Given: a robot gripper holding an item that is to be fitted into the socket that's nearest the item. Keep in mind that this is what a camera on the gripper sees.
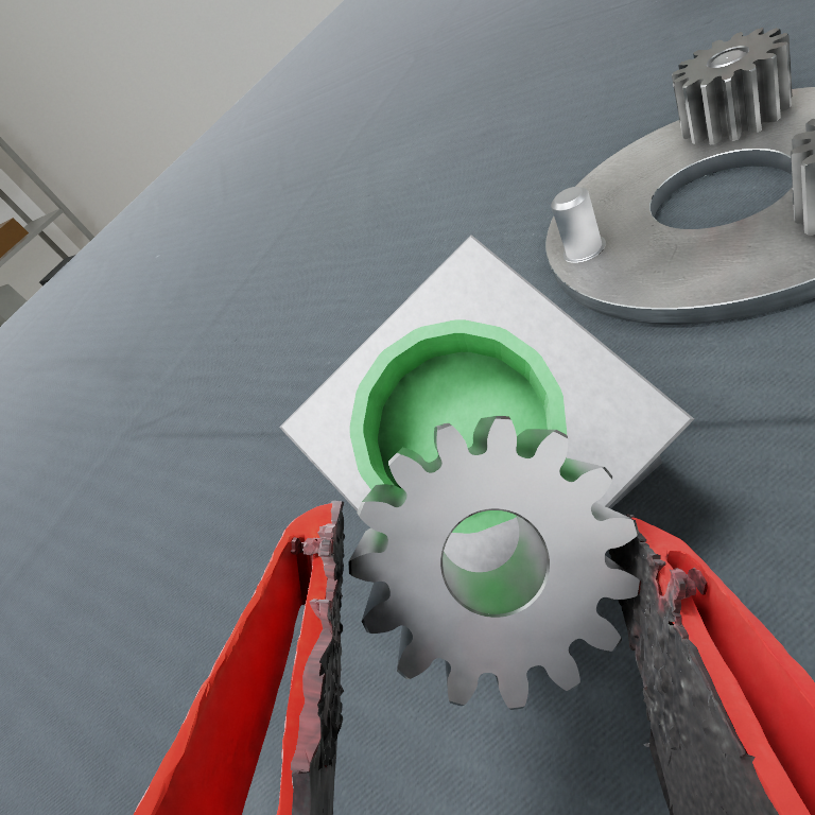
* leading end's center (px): (478, 531)
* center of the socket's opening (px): (454, 422)
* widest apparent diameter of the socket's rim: 188 px
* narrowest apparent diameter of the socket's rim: 183 px
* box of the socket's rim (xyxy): [363, 334, 550, 518]
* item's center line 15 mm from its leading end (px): (487, 547)
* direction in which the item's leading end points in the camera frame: [0.03, 0.03, 1.00]
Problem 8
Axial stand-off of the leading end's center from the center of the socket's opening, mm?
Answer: Unclear when looking along the axis: roughly 16 to 30 mm. A look from the side would help.
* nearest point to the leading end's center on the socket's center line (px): (443, 402)
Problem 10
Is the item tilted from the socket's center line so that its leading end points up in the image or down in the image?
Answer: up
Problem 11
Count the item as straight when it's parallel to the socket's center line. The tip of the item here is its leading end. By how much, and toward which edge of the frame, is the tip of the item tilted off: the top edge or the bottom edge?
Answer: 10° toward the top edge
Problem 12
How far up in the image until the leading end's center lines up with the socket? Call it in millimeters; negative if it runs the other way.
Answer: 25.0
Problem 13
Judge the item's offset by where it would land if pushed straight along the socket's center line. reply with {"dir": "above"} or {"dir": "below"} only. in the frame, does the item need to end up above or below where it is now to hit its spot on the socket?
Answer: {"dir": "above"}
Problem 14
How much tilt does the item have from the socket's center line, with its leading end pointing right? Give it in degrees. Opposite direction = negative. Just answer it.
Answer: -9
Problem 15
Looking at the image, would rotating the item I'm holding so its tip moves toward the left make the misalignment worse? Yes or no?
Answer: Yes
